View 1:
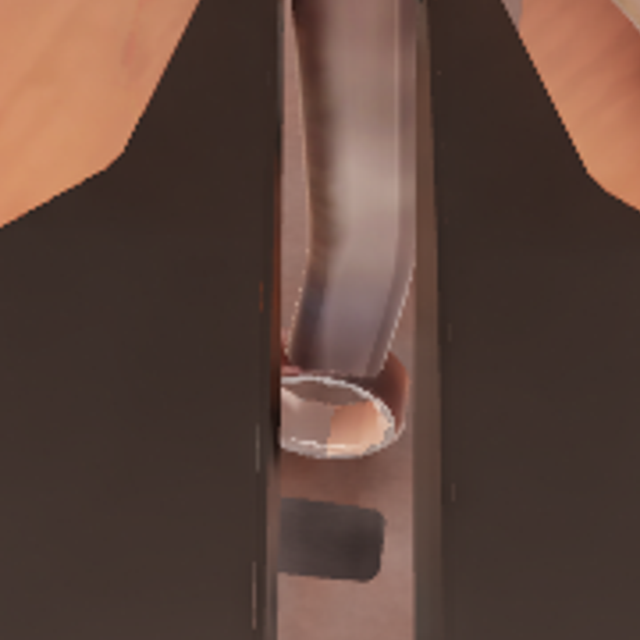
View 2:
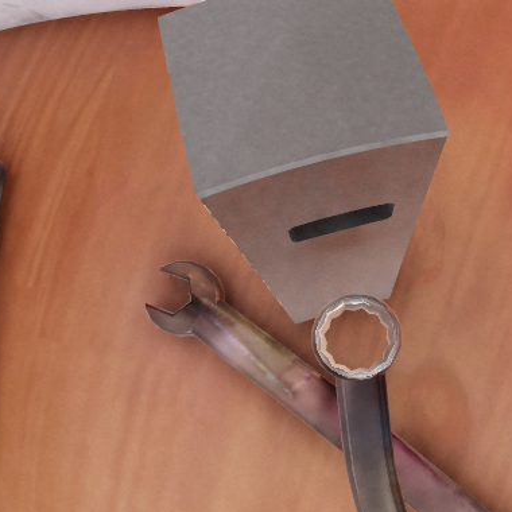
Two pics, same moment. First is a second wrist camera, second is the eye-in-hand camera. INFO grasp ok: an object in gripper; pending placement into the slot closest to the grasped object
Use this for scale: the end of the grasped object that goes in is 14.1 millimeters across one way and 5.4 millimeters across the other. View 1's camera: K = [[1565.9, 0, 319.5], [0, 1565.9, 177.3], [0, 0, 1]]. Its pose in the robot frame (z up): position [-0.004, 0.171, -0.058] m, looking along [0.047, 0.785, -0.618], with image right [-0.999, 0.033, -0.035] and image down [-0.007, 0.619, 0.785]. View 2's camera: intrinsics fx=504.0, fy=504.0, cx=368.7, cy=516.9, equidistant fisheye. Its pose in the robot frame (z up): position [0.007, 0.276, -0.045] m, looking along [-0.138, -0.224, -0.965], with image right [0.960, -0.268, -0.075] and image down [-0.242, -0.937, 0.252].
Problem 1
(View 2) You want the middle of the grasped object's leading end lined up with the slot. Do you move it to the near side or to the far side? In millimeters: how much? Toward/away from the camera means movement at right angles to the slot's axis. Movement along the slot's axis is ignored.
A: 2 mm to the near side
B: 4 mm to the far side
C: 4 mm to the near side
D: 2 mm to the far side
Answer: C

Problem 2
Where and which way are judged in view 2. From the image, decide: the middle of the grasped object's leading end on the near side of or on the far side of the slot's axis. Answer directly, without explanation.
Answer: Far side

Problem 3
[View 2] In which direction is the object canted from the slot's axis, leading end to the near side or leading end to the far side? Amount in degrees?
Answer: 0 degrees
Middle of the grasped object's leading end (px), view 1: (325, 436)
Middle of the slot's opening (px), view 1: (294, 535)
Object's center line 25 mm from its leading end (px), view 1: (316, 273)
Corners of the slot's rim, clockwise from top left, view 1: (215, 488), (387, 508), (378, 585), (200, 563)
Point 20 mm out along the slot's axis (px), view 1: (283, 428)
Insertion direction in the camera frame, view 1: [0.03, 0.62, 0.78]
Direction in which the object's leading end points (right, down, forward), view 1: [0.03, 0.62, 0.78]
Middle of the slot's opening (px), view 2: (341, 222)
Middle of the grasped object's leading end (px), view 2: (344, 296)
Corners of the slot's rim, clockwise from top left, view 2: (286, 228), (395, 201), (391, 218), (292, 243)
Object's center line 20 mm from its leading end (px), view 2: (378, 415)
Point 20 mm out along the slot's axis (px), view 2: (377, 342)
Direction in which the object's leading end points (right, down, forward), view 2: [-0.27, -0.94, -0.23]
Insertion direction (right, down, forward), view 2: [-0.27, -0.94, -0.22]
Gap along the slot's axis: 11 mm
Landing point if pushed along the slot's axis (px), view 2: (326, 235)
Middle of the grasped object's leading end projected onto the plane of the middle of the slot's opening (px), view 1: (329, 493)

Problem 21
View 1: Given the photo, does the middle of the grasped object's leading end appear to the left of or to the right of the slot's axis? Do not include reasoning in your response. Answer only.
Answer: Right

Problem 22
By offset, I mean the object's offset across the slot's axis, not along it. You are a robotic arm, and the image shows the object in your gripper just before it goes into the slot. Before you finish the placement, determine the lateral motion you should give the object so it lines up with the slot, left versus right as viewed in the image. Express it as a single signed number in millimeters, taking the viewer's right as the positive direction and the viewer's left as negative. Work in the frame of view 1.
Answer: -3 mm
